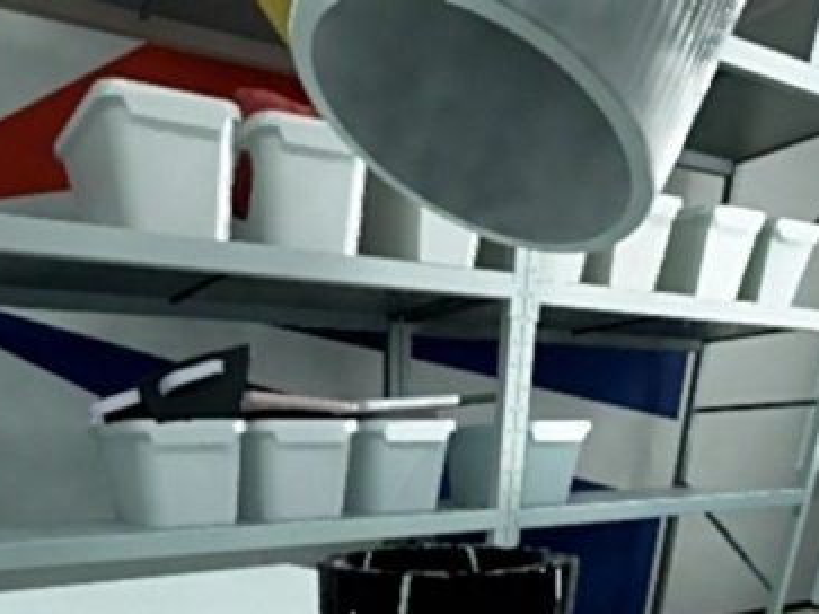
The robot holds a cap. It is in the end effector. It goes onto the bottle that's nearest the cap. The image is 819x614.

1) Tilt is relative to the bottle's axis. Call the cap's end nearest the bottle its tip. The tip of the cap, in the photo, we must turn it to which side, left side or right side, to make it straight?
right
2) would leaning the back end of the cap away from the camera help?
no
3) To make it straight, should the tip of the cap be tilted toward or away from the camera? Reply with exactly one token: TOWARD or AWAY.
AWAY
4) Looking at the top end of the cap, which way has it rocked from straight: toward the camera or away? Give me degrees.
Away from the camera, 9°
